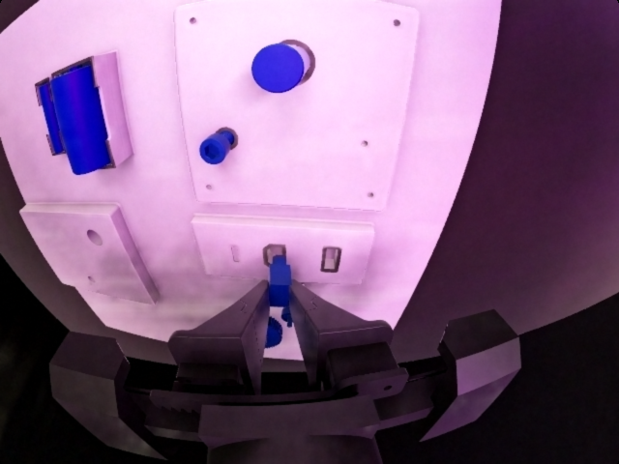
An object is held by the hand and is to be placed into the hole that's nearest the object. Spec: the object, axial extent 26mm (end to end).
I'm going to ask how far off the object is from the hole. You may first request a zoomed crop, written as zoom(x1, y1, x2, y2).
zoom(240, 210, 340, 310)
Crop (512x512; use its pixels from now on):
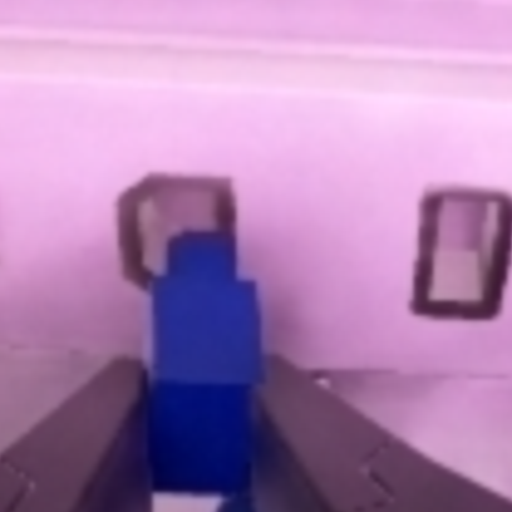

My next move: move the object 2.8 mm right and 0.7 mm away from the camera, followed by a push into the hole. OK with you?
Not yet. That move goes the wrong way. Tilt the object's rear end 8 degrees left, pivoting on its leading end. Shift the object 2.8 mm left and 0.7 mm away from the camera. Then push it straight in.
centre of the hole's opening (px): (177, 241)
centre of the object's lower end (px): (193, 277)
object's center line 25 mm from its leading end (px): (200, 433)
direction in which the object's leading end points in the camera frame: [-0.12, -0.62, 0.78]
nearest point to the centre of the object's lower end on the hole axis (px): (170, 277)
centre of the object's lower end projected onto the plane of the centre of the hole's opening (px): (199, 241)
